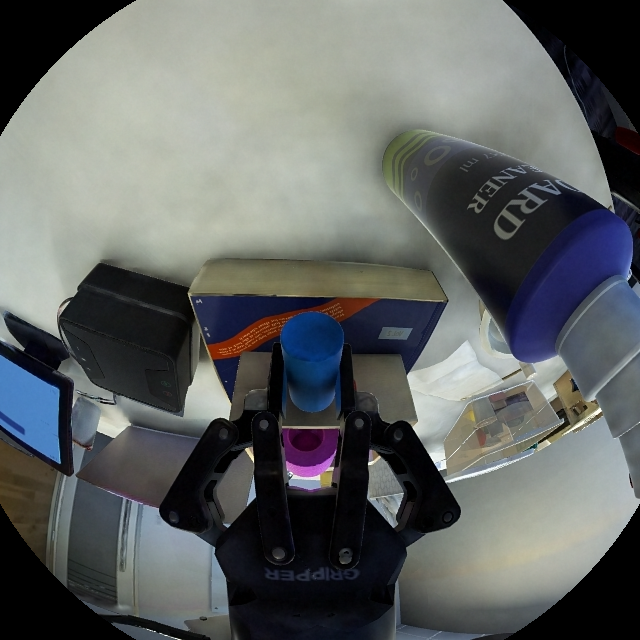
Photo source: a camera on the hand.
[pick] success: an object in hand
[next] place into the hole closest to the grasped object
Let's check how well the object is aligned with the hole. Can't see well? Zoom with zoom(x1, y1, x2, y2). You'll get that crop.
zoom(210, 320, 400, 510)
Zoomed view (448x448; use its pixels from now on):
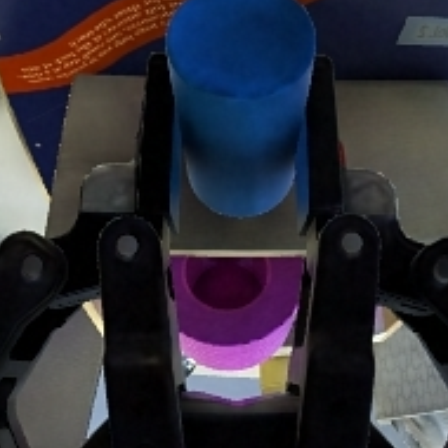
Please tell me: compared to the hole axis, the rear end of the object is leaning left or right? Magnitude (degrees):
left, 0.8 deg
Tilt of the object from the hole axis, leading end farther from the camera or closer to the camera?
farther
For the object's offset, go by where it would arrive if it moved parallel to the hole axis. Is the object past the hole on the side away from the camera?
Yes
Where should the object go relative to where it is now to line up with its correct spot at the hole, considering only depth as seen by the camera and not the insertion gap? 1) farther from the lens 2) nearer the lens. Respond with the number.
2
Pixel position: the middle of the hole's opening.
(226, 271)
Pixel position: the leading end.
(241, 168)
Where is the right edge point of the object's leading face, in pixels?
(295, 167)
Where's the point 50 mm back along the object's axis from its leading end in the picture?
(240, 63)
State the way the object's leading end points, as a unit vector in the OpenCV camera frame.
[-0.02, 0.66, 0.75]
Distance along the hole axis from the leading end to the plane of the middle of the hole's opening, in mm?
Hard to tell from this far: probably 67 to 91 mm. A closer look would help.
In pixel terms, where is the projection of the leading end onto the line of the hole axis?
(221, 184)
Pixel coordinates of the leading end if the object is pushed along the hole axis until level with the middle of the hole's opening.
(240, 259)
